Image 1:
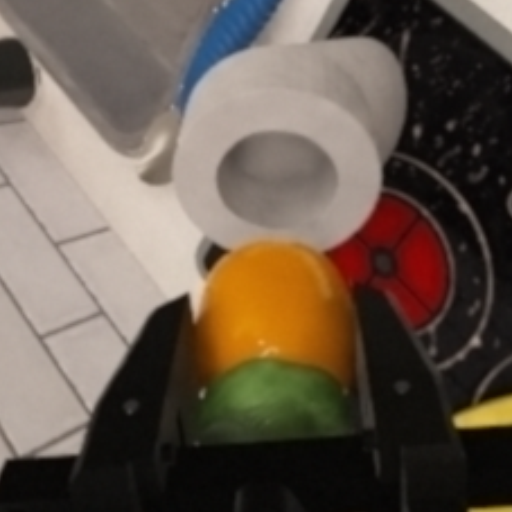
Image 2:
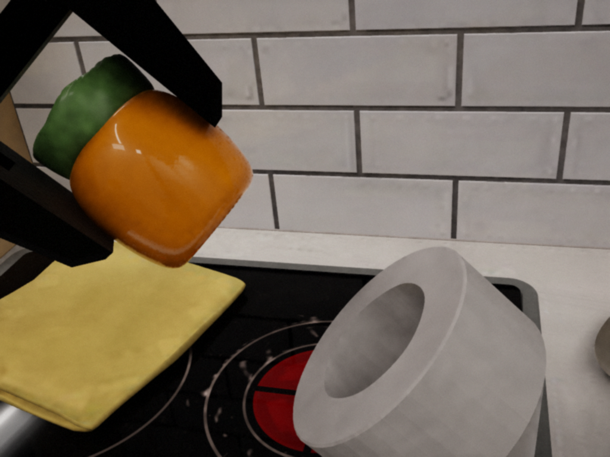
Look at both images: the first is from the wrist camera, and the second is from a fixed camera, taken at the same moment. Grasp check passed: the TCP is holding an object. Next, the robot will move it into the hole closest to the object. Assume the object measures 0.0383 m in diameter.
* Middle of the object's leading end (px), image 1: (276, 274)
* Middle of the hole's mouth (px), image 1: (276, 181)
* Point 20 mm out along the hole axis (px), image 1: (275, 218)
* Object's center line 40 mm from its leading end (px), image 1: (275, 416)
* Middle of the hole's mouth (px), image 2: (372, 338)
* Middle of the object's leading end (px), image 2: (218, 226)
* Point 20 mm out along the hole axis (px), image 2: (321, 296)
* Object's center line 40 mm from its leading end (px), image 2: (95, 121)
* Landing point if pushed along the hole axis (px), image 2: (376, 356)
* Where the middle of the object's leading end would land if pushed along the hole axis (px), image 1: (280, 156)

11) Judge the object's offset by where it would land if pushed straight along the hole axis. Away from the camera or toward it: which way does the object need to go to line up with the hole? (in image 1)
away

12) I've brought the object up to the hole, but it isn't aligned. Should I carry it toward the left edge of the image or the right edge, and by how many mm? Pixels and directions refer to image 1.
The left edge, 0.7 mm

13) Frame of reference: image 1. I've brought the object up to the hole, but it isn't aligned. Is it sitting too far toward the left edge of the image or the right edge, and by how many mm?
The right edge, 0.7 mm

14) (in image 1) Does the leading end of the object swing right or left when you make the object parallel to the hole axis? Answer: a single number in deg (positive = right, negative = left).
1.0

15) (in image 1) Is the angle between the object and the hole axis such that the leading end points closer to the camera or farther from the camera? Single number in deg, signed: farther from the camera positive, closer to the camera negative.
-8.0

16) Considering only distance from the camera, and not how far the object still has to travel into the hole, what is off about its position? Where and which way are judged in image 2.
It is too close to the camera

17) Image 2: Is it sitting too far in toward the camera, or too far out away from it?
Too far in toward the camera
